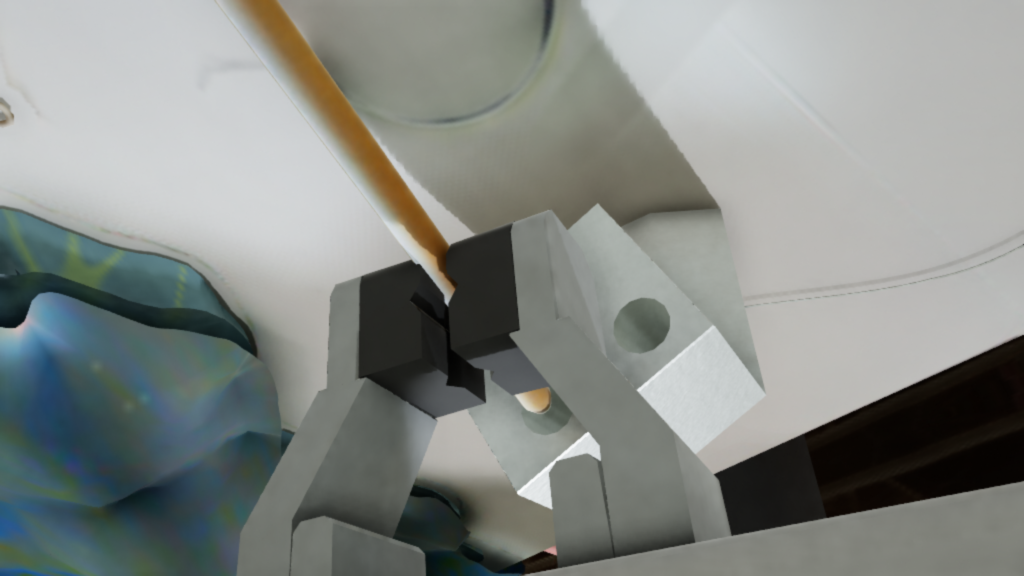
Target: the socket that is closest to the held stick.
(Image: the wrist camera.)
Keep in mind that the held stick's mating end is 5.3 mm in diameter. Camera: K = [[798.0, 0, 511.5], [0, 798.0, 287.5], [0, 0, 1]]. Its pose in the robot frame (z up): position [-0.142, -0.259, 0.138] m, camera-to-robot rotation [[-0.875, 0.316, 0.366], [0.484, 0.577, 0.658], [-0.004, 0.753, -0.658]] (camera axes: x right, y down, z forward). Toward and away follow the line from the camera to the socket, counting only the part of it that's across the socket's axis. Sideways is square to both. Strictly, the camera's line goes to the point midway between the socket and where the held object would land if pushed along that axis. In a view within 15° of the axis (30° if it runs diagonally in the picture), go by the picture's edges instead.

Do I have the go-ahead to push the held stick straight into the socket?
Not yet. Tilt the held stick's back end 14° down in the image and 8° toward the camera, pivoting on its leading end. Then slide it straight in.

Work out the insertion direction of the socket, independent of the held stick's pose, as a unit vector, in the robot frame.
[0.00, 0.98, -0.21]

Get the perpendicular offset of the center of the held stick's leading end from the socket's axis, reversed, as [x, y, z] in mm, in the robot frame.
[-0.1, -0.1, -0.5]

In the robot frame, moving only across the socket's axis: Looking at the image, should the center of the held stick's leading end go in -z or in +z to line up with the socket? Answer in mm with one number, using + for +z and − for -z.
-0.5

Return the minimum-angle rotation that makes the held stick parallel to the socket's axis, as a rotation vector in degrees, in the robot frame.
[-16, 1, 4]
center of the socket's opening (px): x=547, y=406
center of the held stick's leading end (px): x=542, y=405
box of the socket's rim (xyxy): [521, 378, 574, 434]
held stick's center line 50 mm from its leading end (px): x=383, y=188
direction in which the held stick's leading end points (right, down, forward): [0.42, 0.64, 0.64]
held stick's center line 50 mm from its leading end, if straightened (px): x=352, y=281
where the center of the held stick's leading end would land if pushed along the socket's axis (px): x=547, y=409
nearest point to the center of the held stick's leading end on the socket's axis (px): x=542, y=402
